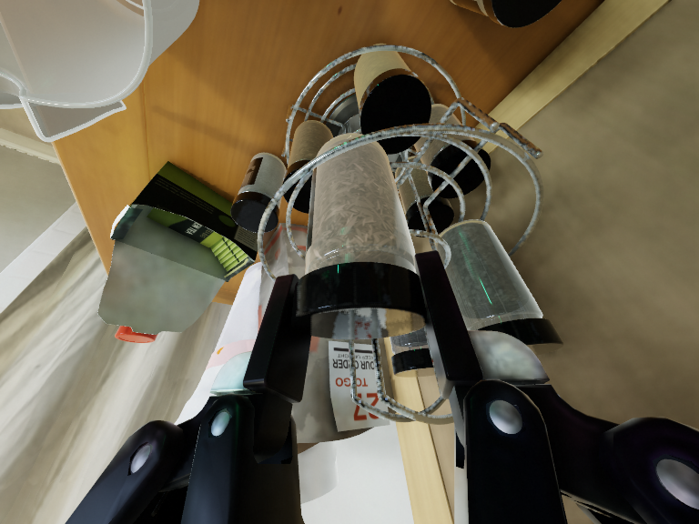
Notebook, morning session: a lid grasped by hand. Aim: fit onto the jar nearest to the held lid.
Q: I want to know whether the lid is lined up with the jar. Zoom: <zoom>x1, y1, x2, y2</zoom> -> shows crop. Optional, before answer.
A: <zoom>270, 160, 500, 390</zoom>
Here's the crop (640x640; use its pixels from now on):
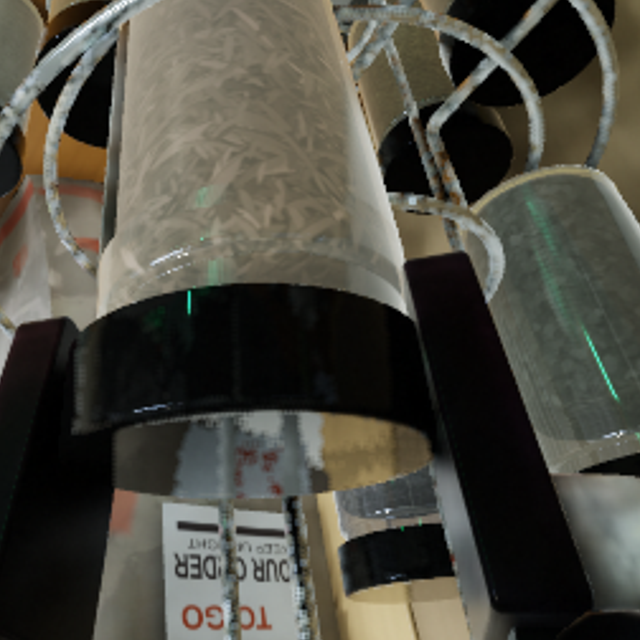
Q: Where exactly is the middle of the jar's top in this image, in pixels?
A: (256, 341)
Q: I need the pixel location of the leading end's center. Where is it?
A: (246, 366)
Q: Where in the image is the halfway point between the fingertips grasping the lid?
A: (244, 325)
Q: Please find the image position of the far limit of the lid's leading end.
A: (252, 417)
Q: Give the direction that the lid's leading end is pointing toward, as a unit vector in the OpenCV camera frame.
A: [-0.02, -0.87, 0.49]
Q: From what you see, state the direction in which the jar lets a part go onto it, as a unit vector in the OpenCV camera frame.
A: [-0.05, -0.81, 0.58]
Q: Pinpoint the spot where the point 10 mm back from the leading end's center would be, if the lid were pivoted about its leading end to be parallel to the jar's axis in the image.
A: (252, 440)
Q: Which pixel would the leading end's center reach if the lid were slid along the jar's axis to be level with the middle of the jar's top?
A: (243, 343)
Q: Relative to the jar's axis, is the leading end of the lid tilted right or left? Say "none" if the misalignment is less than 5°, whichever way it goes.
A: none
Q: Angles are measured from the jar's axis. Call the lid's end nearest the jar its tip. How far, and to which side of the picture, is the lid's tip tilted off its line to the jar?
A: 2° to the right
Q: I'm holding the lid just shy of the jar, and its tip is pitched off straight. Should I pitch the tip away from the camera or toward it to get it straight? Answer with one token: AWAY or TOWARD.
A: AWAY
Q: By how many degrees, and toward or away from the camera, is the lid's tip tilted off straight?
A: 6 degrees, toward the camera.
